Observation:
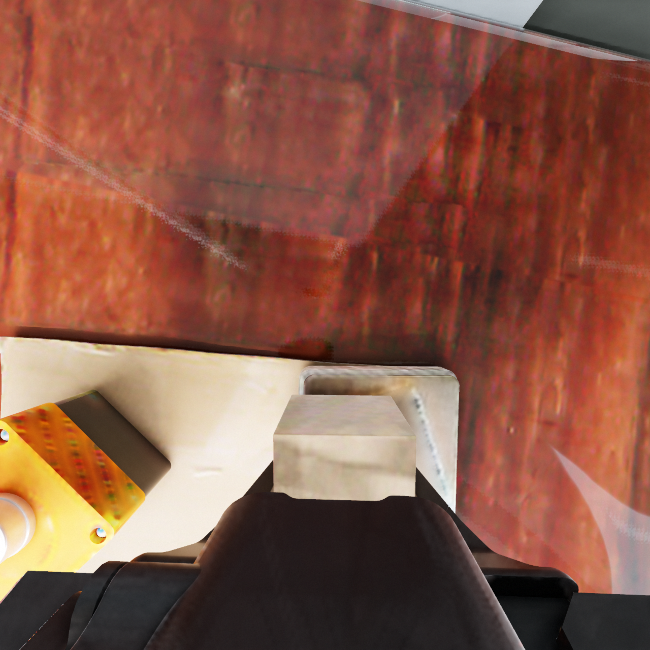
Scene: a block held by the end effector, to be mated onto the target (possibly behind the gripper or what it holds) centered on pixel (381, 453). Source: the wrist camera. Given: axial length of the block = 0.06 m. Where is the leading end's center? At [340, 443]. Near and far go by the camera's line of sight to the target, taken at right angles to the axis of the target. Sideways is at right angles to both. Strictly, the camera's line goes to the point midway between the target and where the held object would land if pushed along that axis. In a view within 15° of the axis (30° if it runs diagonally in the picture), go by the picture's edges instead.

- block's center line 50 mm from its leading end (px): [343, 491]
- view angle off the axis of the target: 27 deg
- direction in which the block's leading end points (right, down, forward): [0.03, -0.06, 1.00]
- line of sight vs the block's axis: 24 deg
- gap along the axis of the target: 10 mm
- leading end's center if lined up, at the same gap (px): [385, 460]
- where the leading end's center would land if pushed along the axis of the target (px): [339, 436]
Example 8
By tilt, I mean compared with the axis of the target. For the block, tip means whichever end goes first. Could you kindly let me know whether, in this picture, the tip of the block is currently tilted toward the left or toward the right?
The tip is tilted toward the right.
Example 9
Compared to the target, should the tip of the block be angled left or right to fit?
Left.
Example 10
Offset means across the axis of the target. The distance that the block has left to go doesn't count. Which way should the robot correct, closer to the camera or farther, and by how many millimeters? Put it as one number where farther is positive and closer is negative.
+20 mm
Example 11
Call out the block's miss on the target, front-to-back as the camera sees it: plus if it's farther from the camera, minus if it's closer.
-20 mm
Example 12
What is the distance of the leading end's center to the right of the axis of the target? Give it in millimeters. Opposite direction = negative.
-21
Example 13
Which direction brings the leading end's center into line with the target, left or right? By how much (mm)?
right, 21 mm
